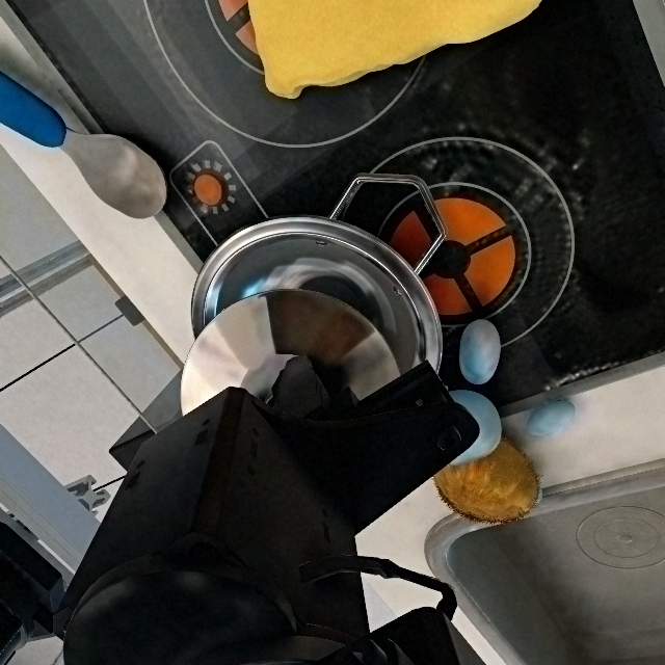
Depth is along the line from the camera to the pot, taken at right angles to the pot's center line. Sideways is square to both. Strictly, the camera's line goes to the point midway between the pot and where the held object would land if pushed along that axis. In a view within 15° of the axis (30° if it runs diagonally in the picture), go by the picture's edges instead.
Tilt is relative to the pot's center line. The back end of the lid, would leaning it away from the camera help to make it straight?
Yes
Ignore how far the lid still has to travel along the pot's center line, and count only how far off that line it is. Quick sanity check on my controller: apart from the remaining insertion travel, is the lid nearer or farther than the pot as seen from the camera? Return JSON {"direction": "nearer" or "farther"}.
{"direction": "farther"}
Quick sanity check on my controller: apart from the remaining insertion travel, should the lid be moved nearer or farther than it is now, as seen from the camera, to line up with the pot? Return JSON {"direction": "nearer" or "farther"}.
{"direction": "nearer"}
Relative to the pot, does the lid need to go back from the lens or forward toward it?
Forward toward the lens, 10.5 mm.
